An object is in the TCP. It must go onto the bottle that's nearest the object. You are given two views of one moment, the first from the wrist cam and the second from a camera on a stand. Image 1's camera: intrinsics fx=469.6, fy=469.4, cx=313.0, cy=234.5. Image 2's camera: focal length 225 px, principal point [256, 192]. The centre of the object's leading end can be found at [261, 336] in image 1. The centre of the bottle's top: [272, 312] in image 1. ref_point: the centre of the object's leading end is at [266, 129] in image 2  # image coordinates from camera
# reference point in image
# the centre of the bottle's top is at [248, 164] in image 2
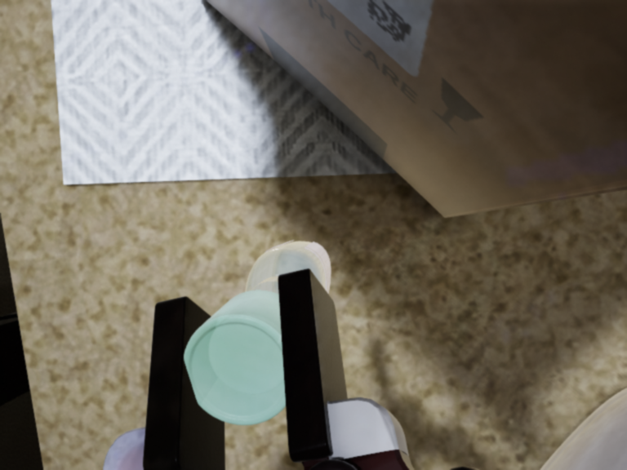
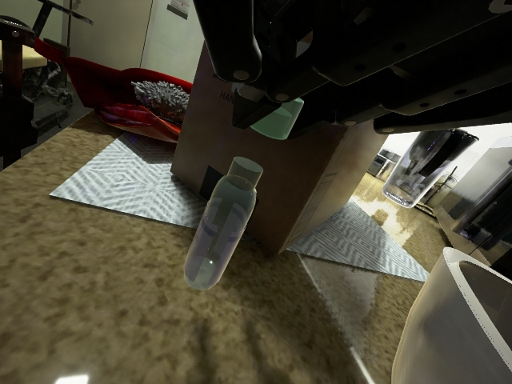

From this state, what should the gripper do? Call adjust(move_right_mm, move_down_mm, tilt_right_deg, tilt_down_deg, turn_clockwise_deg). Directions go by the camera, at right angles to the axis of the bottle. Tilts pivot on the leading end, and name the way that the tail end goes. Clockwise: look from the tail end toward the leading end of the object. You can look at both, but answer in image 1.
adjust(-1.0, -1.4, 3, -7, 0)
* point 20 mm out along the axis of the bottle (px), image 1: [260, 328]
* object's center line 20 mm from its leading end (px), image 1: [238, 371]
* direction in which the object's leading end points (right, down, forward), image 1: [0.13, -0.16, 0.98]
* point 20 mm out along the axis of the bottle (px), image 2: [262, 132]
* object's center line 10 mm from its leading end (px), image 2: [274, 111]
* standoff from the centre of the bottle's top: 22.9 mm
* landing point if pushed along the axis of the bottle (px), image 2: [250, 165]
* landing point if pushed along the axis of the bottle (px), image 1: [275, 317]

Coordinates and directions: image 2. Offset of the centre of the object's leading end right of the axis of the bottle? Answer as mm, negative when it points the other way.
+1.3

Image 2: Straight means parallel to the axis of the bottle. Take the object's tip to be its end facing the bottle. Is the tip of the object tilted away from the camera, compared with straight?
Yes

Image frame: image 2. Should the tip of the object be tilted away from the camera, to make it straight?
No
